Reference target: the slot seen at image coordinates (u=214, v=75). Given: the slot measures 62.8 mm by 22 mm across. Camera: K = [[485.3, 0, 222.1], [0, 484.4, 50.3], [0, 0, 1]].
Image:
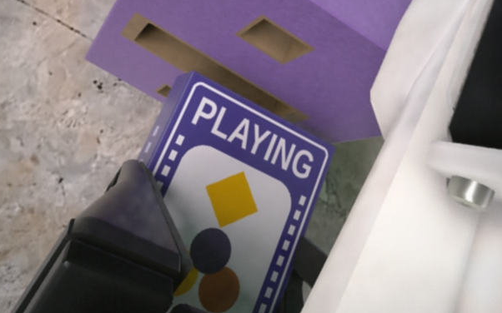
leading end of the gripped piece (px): (256, 110)
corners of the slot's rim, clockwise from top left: (148, 22), (296, 111), (268, 119), (133, 40)
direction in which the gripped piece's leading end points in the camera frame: [0.40, -0.87, 0.30]
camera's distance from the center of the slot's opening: 18.1 cm
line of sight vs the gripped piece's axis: 77.6°
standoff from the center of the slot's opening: 6.1 mm
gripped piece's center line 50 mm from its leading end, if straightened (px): (199, 246)
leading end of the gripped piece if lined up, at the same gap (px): (207, 89)
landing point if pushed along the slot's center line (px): (262, 96)

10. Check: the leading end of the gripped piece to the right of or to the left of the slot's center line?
right

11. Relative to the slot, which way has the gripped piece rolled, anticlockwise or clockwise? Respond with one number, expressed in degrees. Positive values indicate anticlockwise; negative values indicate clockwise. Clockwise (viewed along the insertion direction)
-1.0

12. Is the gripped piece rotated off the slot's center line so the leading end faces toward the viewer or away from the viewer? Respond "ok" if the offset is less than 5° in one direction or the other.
toward

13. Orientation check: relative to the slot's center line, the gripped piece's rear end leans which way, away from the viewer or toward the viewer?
away
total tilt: 7.5°
